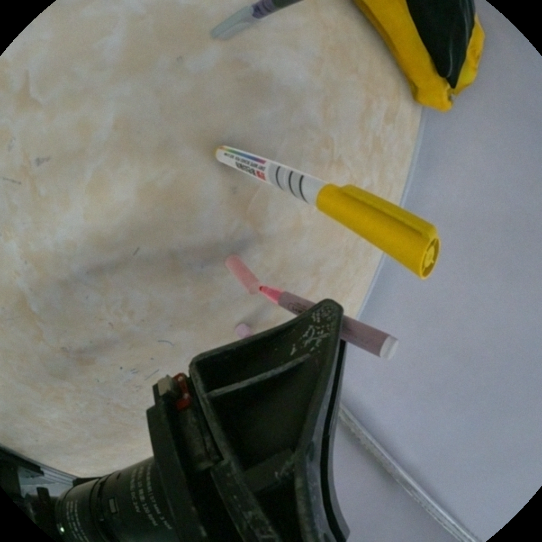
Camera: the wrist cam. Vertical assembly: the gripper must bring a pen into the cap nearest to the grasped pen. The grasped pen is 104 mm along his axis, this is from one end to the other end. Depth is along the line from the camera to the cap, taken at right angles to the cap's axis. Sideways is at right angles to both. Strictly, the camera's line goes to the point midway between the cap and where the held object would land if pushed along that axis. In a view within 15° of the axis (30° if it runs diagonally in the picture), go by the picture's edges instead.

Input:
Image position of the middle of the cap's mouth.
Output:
(255, 288)
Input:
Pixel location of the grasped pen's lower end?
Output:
(259, 287)
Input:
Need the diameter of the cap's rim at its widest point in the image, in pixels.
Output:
15 px
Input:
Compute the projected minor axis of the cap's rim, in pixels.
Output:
9 px
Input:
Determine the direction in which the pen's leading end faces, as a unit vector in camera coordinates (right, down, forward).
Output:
[-0.63, -0.24, 0.74]
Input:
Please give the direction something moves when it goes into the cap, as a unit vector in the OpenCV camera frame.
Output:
[-0.53, -0.54, 0.65]
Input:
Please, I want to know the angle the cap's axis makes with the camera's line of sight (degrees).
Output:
49.9°
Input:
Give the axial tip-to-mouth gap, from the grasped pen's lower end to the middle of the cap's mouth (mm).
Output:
1.6 mm
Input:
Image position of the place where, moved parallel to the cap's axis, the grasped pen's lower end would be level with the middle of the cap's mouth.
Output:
(258, 286)
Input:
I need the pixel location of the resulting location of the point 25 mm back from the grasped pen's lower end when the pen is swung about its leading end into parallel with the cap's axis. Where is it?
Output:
(278, 309)
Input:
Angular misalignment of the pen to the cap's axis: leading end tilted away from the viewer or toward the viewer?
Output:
Away
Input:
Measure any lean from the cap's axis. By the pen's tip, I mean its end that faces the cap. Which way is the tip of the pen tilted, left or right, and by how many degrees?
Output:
Left, 15.0 degrees
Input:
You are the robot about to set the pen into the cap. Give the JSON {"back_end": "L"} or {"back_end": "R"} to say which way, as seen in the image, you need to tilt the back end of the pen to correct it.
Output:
{"back_end": "L"}
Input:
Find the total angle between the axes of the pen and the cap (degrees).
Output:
18.6°
